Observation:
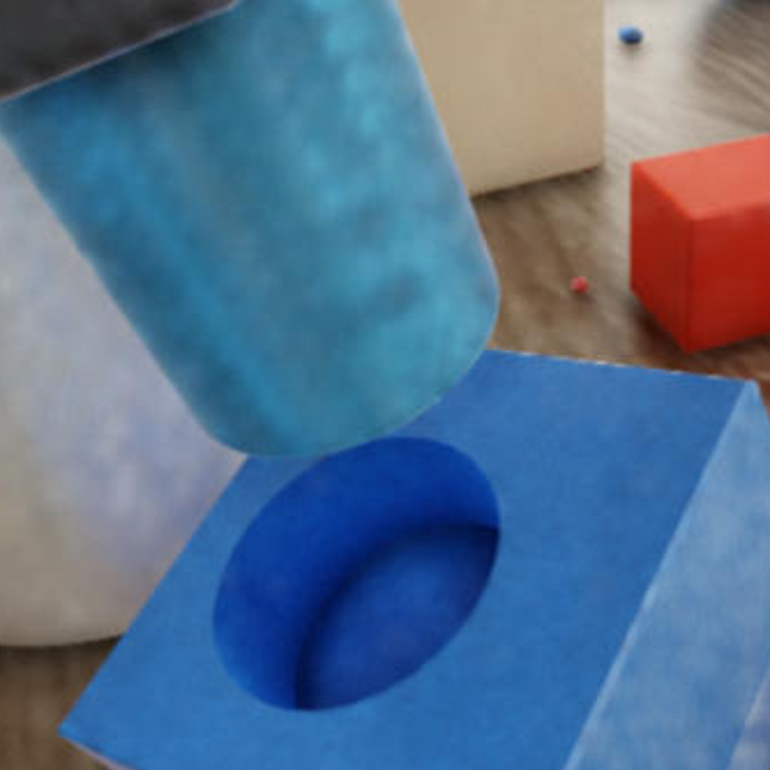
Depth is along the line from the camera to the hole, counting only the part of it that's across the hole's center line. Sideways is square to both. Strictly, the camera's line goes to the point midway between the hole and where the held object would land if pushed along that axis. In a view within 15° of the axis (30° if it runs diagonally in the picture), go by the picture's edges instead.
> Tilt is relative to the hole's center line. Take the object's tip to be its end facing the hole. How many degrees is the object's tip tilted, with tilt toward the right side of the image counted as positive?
-6°

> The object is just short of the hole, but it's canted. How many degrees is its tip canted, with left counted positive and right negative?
+6°

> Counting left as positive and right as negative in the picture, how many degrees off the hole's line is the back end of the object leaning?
-6°

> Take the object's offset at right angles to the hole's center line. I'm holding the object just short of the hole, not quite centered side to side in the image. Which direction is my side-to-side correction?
Leftward.

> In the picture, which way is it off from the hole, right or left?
right
